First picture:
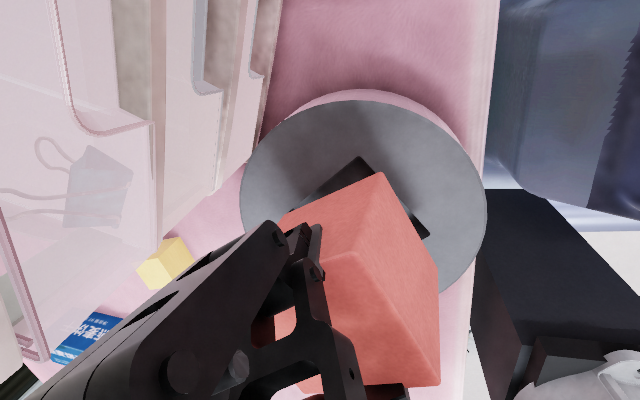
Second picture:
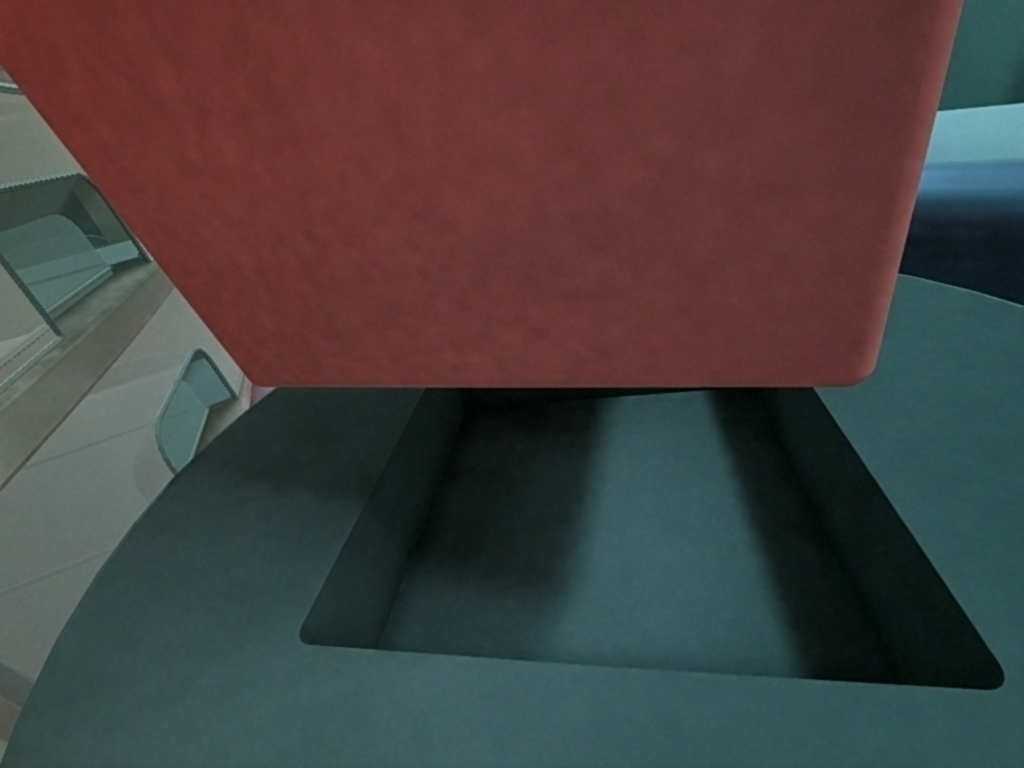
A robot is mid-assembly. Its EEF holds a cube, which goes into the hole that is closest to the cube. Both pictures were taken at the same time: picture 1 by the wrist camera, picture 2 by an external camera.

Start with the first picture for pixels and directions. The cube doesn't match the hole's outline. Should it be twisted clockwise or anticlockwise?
anticlockwise
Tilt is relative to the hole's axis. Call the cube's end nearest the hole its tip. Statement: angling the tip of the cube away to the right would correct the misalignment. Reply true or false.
false
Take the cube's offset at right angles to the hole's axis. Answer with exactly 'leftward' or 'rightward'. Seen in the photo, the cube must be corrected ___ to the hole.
leftward
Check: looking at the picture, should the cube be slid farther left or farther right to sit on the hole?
Farther left
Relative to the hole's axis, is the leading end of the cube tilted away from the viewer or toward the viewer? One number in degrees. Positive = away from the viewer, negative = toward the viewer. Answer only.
-1.2
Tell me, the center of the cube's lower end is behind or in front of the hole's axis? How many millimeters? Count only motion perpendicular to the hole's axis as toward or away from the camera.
in front, 10 mm
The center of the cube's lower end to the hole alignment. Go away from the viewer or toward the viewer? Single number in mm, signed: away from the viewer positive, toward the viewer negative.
10
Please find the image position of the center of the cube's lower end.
[357, 240]
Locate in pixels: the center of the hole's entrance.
[353, 225]
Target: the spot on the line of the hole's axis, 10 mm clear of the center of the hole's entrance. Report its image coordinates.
[351, 233]
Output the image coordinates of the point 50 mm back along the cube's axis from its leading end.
[336, 302]
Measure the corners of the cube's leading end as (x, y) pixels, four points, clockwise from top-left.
[282, 214], [382, 169], [438, 269], [338, 294]
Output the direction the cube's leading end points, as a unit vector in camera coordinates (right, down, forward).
[0.30, -0.47, 0.83]
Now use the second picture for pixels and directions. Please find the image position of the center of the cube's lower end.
[552, 247]
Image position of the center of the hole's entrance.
[591, 434]
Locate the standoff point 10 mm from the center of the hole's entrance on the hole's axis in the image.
[585, 387]
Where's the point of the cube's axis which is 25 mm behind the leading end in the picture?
[509, 63]
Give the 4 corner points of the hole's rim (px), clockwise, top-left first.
[446, 346], [762, 312], [1017, 691], [289, 650]
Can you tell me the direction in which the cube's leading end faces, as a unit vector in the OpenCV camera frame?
[0.27, 0.76, 0.59]
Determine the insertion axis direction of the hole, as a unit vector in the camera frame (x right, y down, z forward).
[0.20, 0.82, 0.54]
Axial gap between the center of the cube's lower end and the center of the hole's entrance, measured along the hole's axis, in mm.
30 mm
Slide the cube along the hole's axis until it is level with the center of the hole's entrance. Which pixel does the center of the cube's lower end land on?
[575, 400]
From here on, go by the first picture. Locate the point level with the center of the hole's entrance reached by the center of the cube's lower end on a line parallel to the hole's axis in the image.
[361, 215]
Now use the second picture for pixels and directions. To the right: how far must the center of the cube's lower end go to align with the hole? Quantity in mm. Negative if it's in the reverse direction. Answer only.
2
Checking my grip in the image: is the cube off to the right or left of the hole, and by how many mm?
Left, 2 mm
